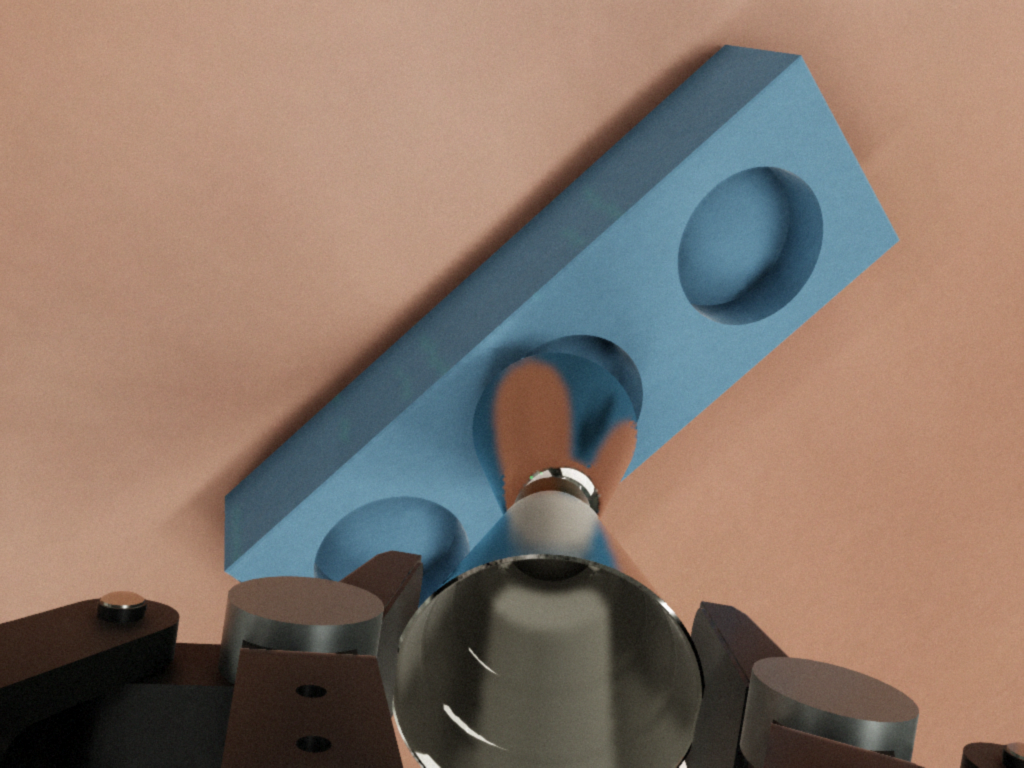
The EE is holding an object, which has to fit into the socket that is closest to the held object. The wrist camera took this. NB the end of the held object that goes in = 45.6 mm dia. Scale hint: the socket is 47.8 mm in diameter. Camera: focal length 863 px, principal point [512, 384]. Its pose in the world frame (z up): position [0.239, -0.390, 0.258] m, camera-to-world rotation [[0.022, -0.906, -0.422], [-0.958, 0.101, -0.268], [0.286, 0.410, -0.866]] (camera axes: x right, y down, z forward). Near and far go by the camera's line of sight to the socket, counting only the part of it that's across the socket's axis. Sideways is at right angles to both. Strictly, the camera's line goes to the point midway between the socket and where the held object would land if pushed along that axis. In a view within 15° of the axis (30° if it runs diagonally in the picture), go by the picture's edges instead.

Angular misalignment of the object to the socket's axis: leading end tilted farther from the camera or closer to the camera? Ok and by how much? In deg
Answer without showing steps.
Farther, 19°
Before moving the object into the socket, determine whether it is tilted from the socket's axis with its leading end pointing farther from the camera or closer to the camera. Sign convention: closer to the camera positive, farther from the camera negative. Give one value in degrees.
-19
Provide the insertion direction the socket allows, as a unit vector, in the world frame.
[0.00, 0.00, -1.00]
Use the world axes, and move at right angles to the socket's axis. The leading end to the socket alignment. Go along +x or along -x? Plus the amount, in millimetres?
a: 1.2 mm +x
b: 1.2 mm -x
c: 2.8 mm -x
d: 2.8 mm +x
c
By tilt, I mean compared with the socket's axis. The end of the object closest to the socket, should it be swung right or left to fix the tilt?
It should be swung left.
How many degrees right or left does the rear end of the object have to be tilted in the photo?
11° right.
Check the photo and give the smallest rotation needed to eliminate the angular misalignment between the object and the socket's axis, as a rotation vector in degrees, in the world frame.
[20, -9, 0]
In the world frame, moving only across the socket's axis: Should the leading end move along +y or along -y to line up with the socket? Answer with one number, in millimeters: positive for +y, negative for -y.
-10.9
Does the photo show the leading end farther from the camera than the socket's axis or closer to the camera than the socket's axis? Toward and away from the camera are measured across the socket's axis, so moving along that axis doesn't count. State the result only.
Closer
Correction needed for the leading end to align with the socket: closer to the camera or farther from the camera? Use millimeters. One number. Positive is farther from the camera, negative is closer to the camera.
+8.5
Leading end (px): [554, 431]
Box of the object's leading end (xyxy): [472, 352, 637, 507]
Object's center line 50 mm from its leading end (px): [551, 507]
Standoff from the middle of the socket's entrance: 17.3 mm
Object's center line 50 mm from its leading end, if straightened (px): [626, 532]
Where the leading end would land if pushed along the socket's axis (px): [535, 404]
